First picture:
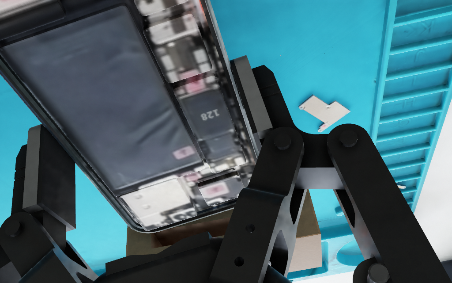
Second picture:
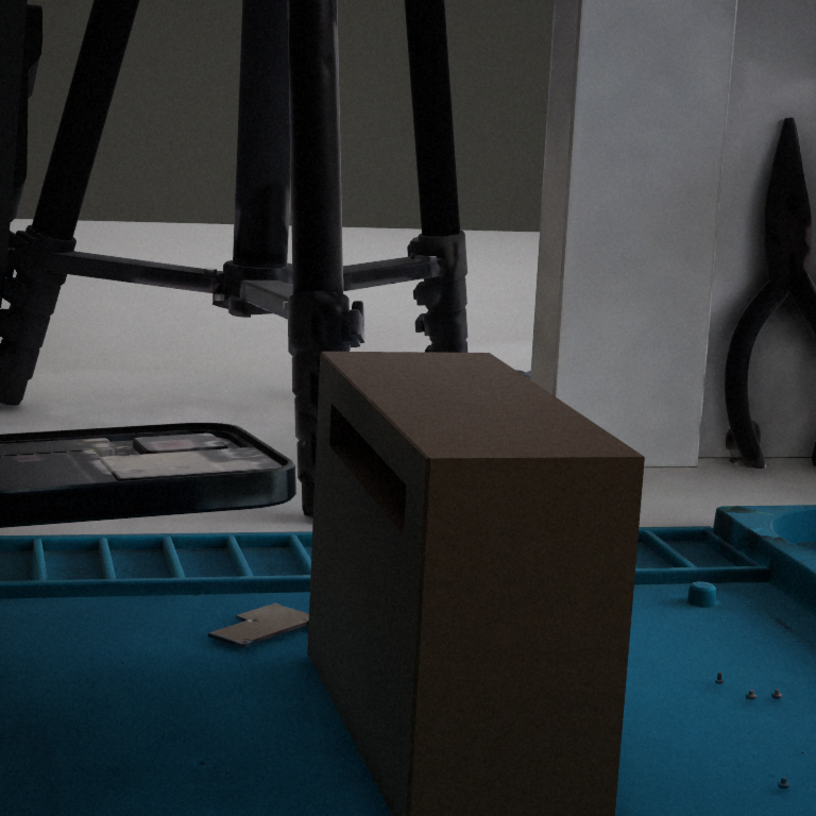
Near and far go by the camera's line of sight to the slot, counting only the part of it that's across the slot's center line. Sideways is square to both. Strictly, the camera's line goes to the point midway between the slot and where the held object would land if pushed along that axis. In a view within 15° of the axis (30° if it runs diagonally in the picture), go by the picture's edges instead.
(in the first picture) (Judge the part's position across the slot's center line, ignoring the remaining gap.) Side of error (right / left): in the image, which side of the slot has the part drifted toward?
Left
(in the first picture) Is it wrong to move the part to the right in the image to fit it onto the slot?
No
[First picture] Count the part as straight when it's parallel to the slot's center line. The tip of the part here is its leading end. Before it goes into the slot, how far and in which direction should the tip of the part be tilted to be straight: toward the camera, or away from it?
4° away from the camera
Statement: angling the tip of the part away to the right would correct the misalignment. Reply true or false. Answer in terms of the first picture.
false
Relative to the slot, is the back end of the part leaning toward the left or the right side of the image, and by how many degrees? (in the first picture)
Toward the left side, 3 degrees
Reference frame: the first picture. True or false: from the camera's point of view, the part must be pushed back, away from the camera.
True
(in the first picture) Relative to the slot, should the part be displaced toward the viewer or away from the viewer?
Away from the viewer
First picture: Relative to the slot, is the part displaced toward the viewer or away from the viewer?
Toward the viewer
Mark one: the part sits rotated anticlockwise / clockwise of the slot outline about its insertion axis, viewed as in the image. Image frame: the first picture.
anticlockwise
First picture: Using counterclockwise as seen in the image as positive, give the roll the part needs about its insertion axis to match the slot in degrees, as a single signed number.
-5
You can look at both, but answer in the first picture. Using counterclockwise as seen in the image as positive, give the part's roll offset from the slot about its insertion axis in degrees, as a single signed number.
5
